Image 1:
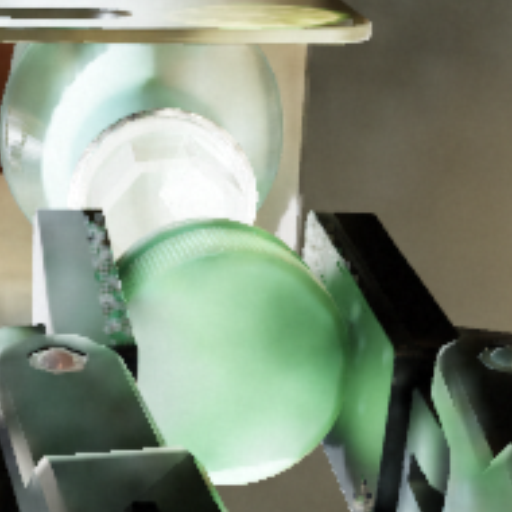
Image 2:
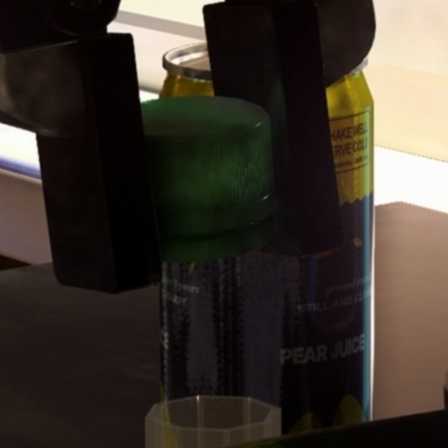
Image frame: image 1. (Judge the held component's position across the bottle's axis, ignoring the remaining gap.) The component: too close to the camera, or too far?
Too far
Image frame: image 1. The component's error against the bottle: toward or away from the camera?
Away
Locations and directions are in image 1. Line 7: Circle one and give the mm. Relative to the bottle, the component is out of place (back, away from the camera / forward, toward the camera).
Back, away from the camera, 3.9 mm
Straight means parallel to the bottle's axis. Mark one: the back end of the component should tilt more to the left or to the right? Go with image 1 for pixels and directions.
left
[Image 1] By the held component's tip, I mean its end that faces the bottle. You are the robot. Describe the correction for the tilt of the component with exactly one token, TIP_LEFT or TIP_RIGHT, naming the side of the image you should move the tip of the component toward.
TIP_RIGHT
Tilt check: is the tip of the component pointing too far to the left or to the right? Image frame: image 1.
left
